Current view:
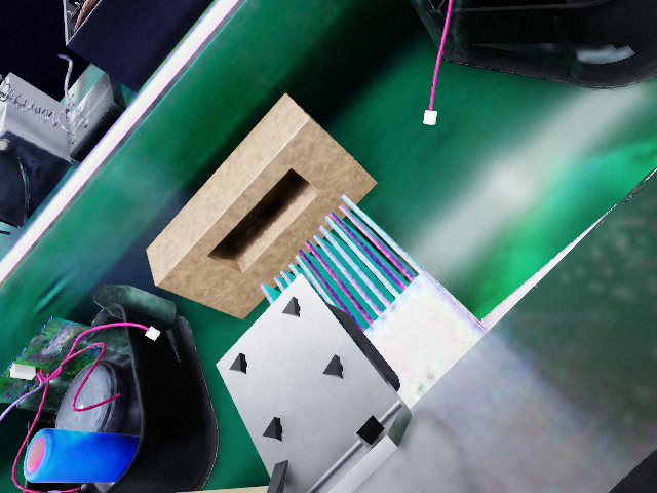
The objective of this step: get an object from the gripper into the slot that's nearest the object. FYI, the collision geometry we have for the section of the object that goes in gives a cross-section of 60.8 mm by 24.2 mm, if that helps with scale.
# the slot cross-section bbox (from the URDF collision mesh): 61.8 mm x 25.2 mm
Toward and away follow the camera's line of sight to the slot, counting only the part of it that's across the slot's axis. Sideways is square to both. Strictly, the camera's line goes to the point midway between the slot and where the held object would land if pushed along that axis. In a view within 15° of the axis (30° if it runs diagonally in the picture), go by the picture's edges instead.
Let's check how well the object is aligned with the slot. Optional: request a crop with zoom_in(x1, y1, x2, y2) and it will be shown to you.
zoom_in(100, 100, 470, 470)
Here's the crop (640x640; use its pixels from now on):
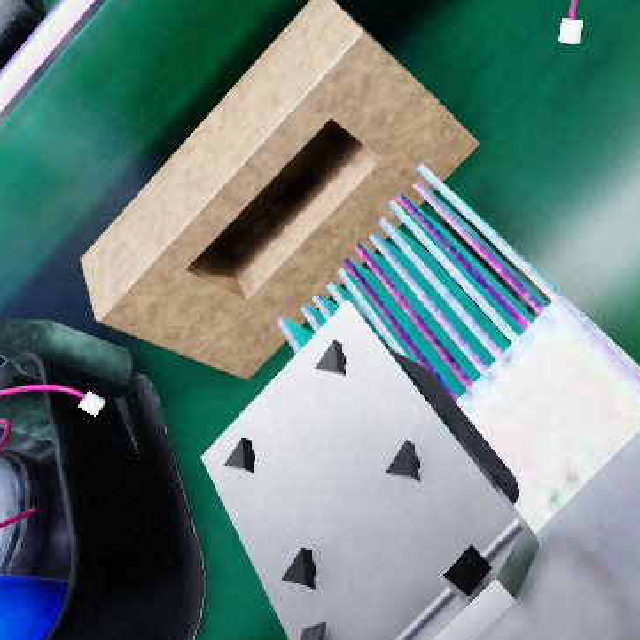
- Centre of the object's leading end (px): [371, 258]
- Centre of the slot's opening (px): [285, 213]
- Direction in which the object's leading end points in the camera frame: [-0.47, -0.56, 0.68]
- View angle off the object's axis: 46°
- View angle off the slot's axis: 40°
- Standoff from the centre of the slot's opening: 21.9 mm
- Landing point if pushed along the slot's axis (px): [343, 216]
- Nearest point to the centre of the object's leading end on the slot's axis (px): [310, 258]
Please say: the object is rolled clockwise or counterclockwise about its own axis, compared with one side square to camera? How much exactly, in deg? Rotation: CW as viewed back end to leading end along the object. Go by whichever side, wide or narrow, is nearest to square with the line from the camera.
Counterclockwise, 12°
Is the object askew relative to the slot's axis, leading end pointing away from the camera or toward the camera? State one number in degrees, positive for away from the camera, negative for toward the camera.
1
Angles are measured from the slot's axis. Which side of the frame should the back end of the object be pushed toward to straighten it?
Left
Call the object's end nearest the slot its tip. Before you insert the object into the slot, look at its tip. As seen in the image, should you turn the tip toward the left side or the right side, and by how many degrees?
The right side, 4 degrees
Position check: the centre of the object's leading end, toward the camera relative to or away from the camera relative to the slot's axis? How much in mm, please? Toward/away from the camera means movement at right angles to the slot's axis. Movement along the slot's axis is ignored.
Away, 12.9 mm
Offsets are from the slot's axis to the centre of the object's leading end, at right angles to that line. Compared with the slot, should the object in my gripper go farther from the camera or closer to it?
It should go closer to the camera.
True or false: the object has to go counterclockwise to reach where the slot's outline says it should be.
True.
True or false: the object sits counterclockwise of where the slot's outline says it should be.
False.
